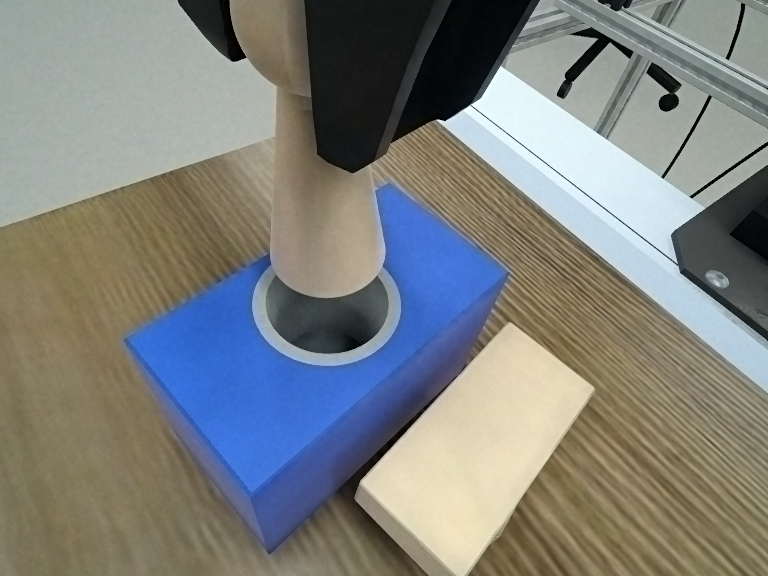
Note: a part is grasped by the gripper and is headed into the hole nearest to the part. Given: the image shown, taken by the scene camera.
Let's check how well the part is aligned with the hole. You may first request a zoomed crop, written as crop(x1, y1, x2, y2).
crop(130, 90, 490, 450)
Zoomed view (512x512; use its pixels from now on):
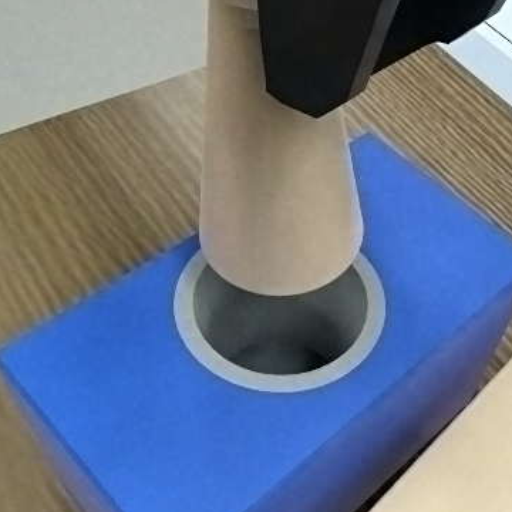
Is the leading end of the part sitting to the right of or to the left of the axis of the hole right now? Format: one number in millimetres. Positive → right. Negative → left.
0
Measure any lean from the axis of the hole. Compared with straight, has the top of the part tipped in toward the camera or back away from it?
It has tipped 2.9 degrees in toward the camera.
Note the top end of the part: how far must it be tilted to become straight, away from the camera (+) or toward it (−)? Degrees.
2.9°
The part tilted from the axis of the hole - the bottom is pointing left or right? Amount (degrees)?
4.1° right
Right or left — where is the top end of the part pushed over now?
It is pushed over to the left.
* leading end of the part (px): (282, 230)
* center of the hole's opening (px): (281, 299)
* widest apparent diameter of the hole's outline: 175 px
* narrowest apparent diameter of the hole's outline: 141 px
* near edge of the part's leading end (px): (279, 297)
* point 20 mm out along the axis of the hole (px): (285, 219)
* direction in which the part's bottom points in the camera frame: [-0.05, 0.57, 0.82]
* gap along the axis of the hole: 17 mm
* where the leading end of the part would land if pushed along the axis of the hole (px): (279, 298)
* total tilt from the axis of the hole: 5.0°
